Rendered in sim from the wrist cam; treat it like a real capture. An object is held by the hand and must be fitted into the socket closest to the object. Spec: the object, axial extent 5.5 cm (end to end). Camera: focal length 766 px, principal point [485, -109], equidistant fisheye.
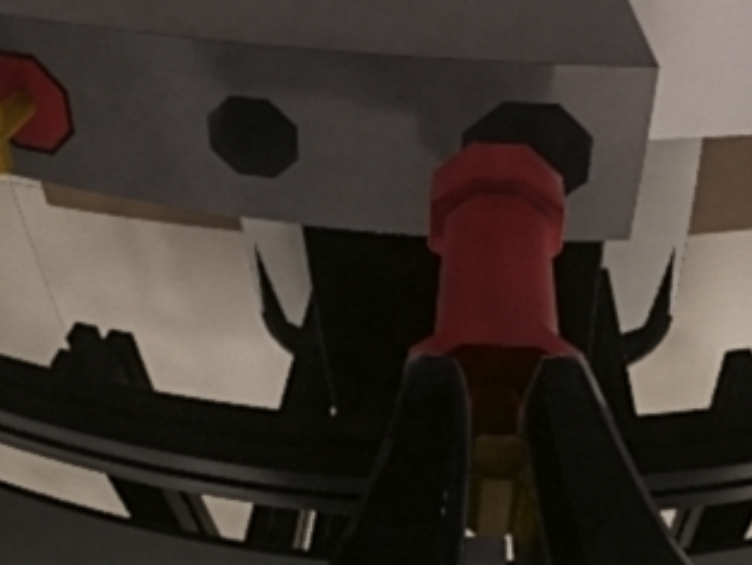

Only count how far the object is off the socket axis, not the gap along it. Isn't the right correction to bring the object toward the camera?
No

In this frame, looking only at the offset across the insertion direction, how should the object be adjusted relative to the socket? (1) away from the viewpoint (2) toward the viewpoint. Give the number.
1

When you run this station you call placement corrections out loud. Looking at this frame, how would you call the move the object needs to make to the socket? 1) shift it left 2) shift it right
2

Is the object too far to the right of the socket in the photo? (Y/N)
N

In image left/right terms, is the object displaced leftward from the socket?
Yes
